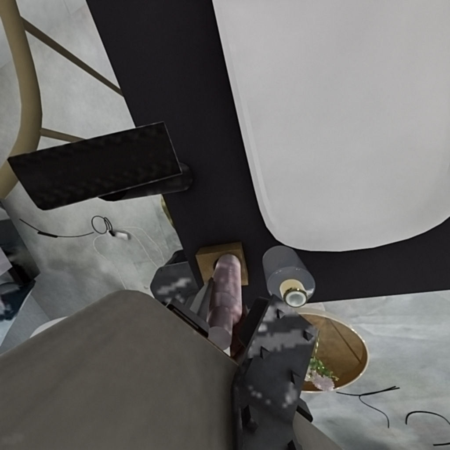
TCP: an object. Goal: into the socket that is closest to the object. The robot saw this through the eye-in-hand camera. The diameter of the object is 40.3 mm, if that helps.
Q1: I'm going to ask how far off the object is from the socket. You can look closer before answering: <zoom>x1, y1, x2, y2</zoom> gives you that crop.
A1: <zoom>150, 210, 320, 380</zoom>
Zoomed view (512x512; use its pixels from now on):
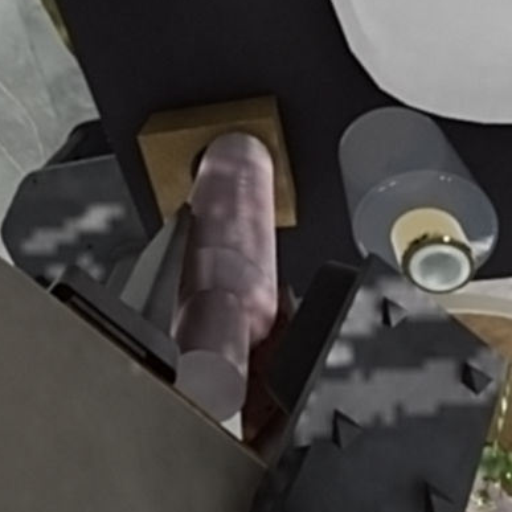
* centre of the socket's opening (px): (226, 174)
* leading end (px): (237, 165)
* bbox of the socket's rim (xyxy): [193, 144, 259, 203]
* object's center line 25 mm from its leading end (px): (234, 184)
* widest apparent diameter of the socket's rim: 67 px
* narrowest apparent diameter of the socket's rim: 57 px
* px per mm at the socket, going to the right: 1.6
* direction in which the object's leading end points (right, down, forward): [0.09, -0.13, 0.99]
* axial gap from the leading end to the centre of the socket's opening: 5.4 mm
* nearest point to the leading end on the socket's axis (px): (224, 179)
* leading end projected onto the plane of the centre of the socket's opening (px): (238, 160)
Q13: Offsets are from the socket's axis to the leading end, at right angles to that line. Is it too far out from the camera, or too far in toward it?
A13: Too far in toward the camera, 11.7 mm.
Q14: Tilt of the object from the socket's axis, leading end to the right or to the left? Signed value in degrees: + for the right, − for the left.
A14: -1
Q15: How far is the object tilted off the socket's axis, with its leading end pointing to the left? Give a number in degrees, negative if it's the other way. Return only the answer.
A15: 1
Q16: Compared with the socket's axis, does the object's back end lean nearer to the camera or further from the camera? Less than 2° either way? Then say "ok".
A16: nearer
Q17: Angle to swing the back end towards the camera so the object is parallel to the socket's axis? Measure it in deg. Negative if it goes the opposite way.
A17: -11
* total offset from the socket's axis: 12.8 mm
